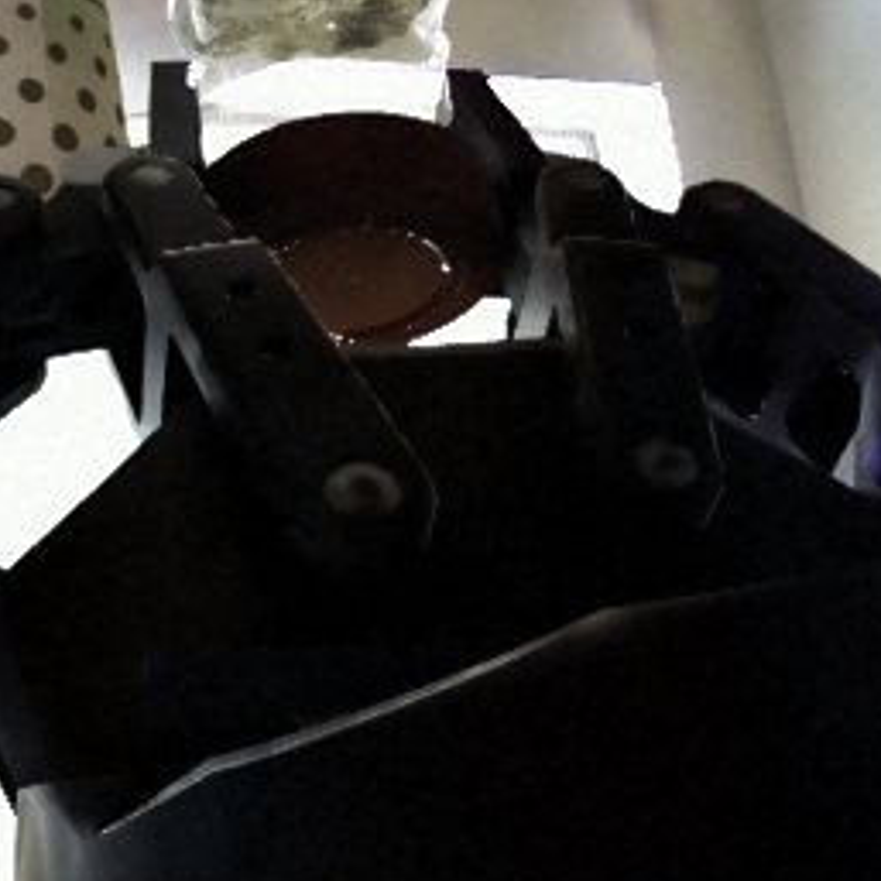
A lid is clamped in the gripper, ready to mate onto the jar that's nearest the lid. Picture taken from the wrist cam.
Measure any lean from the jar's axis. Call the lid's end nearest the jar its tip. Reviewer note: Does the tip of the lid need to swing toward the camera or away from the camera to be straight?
The tip needs to swing 25° toward the camera.
